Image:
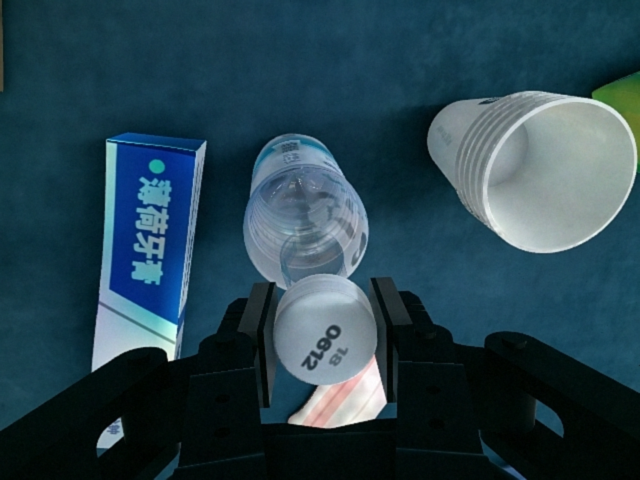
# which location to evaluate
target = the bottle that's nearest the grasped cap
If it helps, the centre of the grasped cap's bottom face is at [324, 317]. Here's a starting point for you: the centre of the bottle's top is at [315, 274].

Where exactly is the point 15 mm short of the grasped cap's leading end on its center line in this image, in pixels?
[325, 339]

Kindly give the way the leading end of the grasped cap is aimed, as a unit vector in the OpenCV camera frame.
[-0.01, -0.28, 0.96]

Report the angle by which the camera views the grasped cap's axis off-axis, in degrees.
25.2°

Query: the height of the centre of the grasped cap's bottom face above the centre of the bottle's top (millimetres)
30.8 mm

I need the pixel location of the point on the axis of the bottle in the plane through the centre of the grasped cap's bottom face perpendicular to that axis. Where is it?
[323, 316]

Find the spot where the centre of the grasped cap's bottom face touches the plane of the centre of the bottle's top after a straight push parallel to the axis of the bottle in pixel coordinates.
[315, 274]

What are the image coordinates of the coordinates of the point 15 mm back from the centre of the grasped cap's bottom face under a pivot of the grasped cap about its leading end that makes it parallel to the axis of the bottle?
[329, 344]

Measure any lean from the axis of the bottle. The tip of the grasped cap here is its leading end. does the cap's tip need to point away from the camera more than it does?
no

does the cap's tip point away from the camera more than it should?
yes

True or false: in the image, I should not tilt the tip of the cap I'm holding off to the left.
False

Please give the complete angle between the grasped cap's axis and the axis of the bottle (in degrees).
7.7°
